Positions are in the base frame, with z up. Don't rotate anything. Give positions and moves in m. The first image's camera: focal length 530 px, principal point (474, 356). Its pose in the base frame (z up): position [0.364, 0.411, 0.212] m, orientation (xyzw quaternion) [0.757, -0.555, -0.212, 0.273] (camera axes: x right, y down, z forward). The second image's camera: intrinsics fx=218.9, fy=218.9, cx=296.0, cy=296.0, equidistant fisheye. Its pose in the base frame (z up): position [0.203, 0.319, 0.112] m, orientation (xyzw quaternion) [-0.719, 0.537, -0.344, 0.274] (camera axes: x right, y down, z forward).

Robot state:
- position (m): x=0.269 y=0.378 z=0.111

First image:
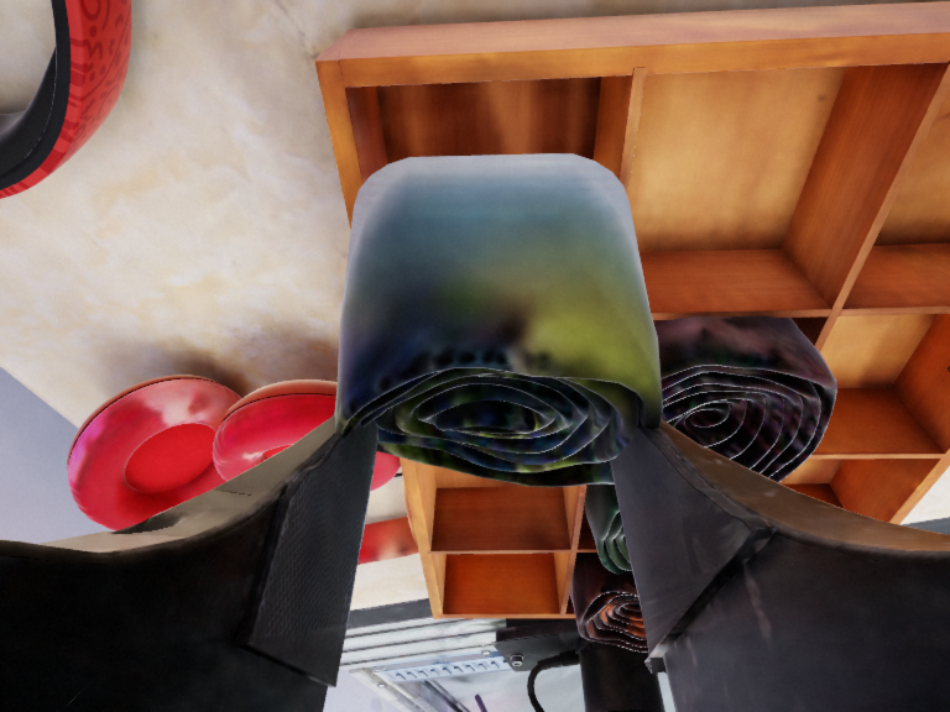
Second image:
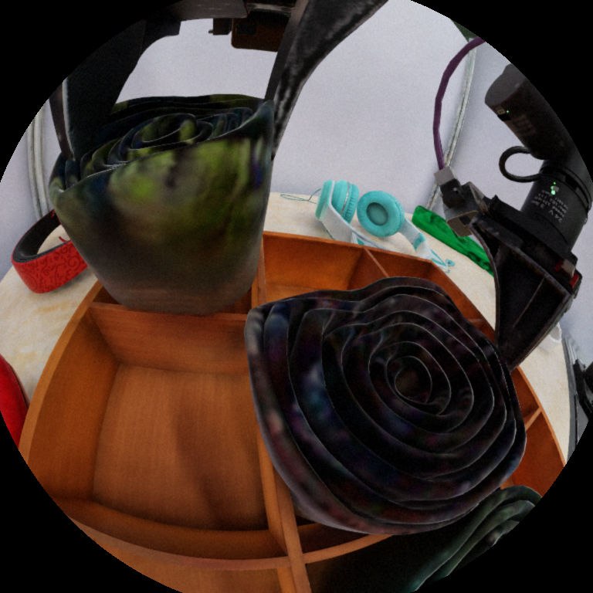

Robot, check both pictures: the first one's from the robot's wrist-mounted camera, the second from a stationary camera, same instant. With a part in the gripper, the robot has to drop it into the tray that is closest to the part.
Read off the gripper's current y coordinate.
0.378 m
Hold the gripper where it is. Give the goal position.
x=0.269 y=0.378 z=0.111
